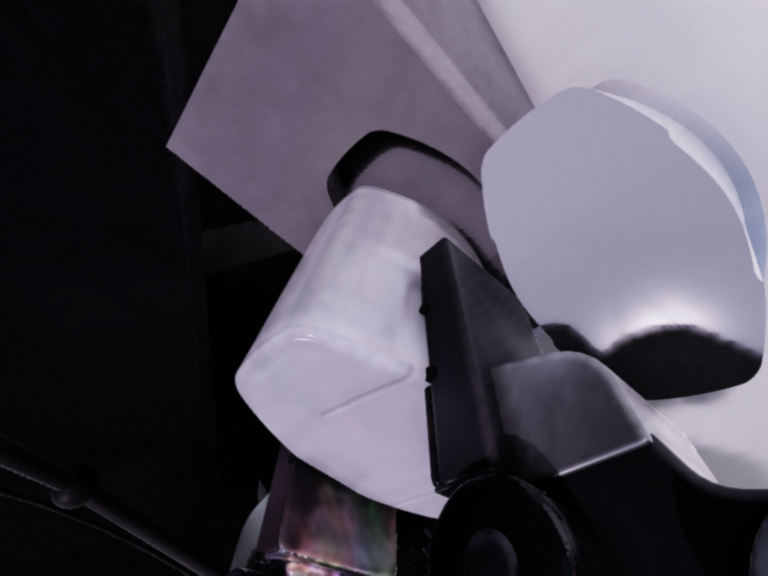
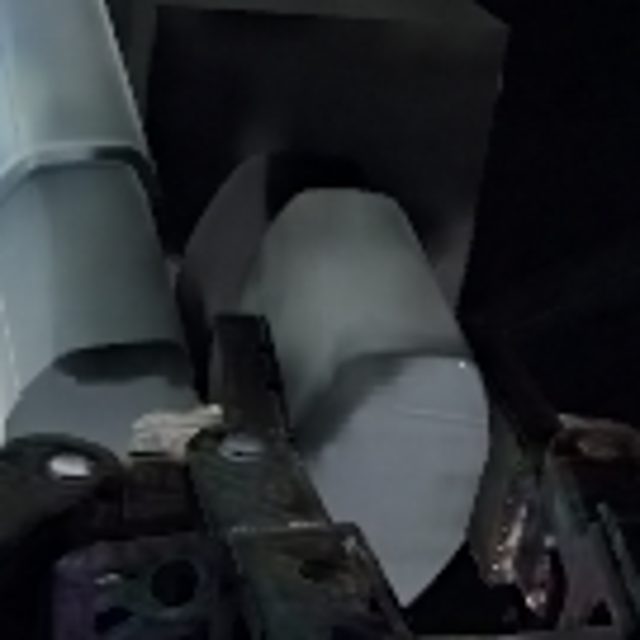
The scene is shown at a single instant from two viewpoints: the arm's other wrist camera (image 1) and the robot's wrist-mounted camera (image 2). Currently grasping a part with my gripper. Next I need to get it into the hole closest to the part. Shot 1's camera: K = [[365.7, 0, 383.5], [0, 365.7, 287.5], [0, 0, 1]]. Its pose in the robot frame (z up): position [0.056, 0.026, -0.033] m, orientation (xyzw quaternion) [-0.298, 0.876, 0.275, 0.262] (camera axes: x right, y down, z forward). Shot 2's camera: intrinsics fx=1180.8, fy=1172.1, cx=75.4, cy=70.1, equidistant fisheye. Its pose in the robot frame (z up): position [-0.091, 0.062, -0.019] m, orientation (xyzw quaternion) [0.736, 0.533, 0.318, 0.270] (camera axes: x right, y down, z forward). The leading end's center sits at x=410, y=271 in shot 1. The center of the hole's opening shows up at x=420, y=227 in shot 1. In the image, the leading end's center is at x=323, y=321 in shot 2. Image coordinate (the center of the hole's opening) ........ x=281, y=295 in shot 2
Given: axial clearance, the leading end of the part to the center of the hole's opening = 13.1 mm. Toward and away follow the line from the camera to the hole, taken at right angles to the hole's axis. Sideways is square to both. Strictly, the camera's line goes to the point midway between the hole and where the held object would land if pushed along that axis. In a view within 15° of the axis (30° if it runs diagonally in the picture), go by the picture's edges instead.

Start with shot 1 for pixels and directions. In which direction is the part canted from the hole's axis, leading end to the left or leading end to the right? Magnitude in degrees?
Left, 1°
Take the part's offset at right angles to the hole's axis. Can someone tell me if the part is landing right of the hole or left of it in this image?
It's landing left of it.
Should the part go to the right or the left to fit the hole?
It should go to the right.
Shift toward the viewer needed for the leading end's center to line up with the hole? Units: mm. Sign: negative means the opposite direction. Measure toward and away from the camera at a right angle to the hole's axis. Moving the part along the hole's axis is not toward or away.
4.7
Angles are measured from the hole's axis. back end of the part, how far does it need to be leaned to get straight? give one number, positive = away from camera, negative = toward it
+4°
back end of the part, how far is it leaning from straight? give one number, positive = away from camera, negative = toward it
-4°
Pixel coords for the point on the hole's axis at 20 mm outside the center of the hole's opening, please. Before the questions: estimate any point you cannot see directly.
x=413, y=273
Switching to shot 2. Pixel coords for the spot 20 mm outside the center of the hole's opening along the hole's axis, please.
x=305, y=354
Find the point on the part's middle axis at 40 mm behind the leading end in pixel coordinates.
x=368, y=473
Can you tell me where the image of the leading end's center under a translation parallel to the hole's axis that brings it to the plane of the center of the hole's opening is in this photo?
x=307, y=283
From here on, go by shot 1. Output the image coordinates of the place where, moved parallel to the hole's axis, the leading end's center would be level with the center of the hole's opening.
x=415, y=241
